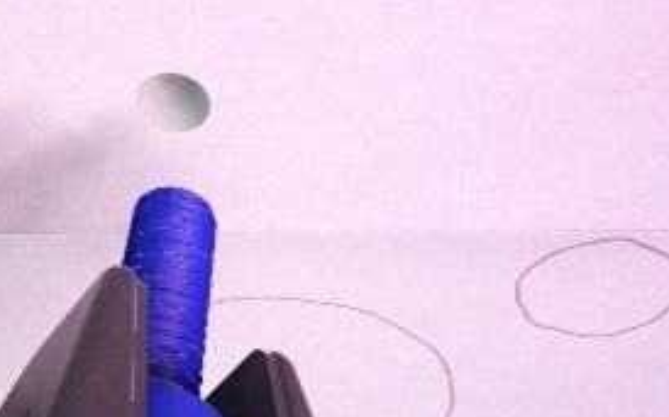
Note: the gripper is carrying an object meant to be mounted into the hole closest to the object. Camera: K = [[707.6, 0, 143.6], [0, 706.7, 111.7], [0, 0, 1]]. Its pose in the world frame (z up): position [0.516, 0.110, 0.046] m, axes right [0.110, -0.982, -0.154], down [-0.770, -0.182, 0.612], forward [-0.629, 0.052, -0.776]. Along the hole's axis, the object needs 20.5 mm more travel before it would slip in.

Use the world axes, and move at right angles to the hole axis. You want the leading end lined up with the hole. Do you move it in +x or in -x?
-x

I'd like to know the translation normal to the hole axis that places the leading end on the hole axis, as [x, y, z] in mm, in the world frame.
[-3.0, 2.4, 0.0]

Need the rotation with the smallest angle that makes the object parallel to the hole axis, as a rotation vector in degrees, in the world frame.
[0, 1, 0]

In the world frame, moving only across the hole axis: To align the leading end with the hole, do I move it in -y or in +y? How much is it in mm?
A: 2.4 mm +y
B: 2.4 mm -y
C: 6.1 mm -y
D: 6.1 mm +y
A

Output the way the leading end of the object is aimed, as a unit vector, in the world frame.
[0.02, 0.01, -1.00]

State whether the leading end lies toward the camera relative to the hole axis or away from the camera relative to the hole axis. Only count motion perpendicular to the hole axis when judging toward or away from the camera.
toward

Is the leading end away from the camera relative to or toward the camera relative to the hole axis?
toward
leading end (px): [175, 216]
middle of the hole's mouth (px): [172, 104]
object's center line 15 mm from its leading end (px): [152, 359]
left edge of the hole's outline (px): [135, 97]
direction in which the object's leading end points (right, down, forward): [0.15, -0.63, 0.77]
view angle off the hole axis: 38°
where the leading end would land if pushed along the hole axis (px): [196, 88]
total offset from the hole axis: 3.8 mm
